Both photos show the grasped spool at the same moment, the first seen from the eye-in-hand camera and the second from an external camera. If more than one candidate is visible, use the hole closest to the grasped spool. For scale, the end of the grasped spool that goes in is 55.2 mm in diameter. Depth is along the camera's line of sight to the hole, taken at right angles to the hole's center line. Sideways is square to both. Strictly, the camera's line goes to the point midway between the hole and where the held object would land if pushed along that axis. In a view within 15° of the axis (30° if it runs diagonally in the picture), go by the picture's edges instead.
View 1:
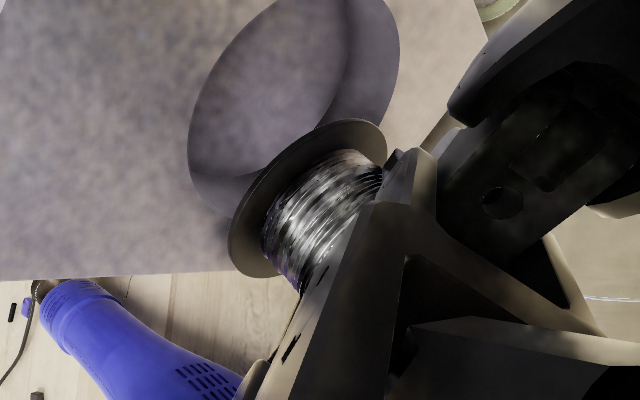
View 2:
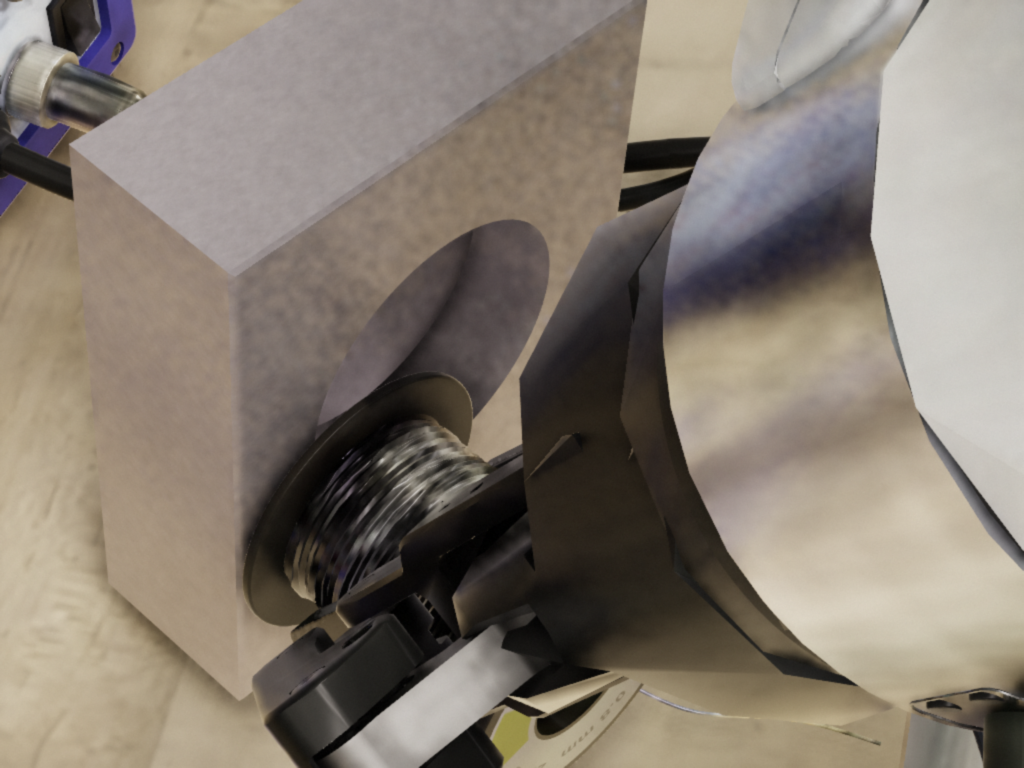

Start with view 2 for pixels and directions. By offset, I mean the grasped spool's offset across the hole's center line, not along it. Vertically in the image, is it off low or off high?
Low

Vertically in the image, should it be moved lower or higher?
Higher

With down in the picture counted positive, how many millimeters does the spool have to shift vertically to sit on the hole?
-28 mm
